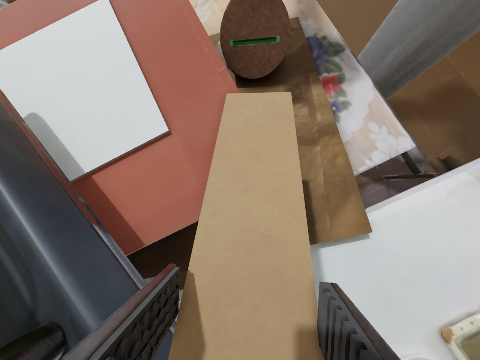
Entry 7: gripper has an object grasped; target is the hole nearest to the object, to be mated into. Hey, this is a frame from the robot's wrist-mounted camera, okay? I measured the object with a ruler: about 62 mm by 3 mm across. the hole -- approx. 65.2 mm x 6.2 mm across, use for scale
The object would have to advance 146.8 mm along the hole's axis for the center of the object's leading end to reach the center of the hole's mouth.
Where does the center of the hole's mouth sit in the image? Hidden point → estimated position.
[254, 41]
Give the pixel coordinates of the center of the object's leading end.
[258, 94]
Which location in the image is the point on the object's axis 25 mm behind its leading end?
[257, 110]
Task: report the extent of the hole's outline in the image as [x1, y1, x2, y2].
[232, 36, 276, 45]
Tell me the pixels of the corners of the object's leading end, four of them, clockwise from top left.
[226, 93], [291, 91], [290, 94], [227, 96]
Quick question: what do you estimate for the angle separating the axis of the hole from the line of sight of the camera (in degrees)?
15
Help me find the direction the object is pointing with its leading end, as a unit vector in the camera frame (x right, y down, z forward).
[0.09, -0.87, 0.49]
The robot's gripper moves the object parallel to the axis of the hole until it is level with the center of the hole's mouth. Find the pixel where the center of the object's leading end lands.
[254, 41]
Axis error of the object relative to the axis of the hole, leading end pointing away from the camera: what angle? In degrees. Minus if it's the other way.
-3
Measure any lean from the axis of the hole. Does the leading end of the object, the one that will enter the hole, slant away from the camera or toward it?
toward
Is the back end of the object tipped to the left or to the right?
left
